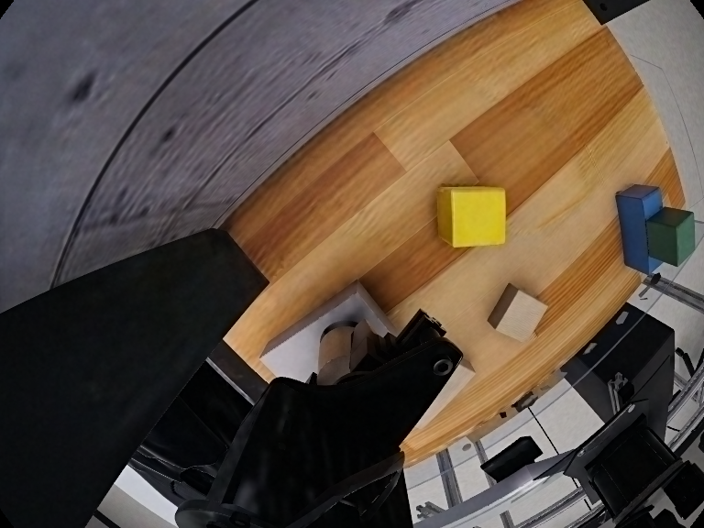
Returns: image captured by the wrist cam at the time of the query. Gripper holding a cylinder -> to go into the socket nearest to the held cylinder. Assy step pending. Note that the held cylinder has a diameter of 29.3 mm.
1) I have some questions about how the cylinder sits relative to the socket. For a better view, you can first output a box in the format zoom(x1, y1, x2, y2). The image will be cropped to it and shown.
zoom(290, 290, 390, 390)
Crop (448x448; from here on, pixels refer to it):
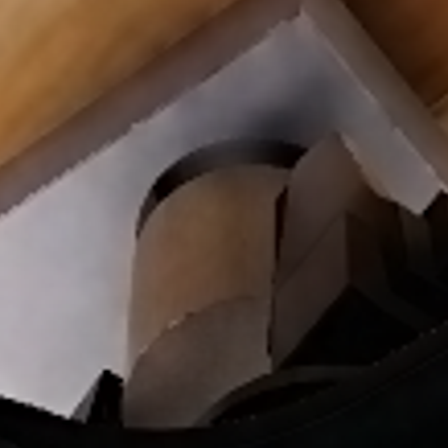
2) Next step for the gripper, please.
Tilt the cylinder's tail end 5° to the left, pivoting on its leading end. Then slide it straight in.
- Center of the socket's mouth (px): (254, 243)
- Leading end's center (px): (251, 269)
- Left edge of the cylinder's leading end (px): (132, 264)
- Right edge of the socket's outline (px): (372, 252)
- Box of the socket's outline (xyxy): [136, 138, 372, 339]
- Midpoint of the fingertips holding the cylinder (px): (274, 338)
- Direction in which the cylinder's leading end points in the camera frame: [-0.06, -0.24, 0.97]
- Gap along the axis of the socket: 5.7 mm
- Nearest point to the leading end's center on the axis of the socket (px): (252, 266)
